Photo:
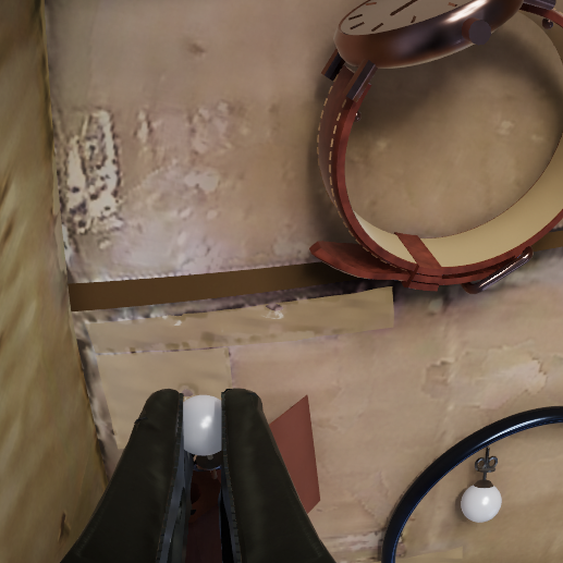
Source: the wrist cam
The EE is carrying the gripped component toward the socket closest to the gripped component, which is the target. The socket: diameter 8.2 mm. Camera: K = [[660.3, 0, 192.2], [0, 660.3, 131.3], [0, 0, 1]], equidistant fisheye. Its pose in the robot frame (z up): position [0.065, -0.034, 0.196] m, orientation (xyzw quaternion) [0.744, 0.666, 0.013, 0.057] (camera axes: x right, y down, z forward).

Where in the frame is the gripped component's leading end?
[214, 478]
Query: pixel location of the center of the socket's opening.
[177, 494]
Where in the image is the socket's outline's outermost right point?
[201, 490]
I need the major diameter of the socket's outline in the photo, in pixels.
48 px
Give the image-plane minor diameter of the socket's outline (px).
27 px
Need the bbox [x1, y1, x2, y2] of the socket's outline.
[153, 480, 201, 509]
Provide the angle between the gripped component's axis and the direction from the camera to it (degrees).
38°
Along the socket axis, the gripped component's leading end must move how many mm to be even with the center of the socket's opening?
4 mm
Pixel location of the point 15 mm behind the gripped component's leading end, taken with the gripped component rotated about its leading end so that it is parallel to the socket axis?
[199, 402]
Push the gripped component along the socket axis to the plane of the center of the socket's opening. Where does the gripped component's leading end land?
[218, 494]
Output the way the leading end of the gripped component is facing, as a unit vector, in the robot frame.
[0.96, 0.03, -0.28]
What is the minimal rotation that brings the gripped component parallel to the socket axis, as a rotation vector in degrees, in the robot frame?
[1, -16, 2]
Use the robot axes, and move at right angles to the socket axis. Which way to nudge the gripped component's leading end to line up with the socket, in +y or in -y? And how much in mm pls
-y, 7 mm
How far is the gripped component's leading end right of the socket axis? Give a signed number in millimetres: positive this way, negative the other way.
7
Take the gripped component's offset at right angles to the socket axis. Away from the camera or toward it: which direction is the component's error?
Toward the camera.
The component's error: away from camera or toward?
Toward the camera.
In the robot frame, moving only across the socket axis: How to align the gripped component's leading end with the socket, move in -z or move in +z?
-z
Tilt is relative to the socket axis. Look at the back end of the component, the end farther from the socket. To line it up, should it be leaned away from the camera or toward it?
Away
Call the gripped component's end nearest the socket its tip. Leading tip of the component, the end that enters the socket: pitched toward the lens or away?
Away
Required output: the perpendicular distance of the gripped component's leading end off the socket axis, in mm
7 mm
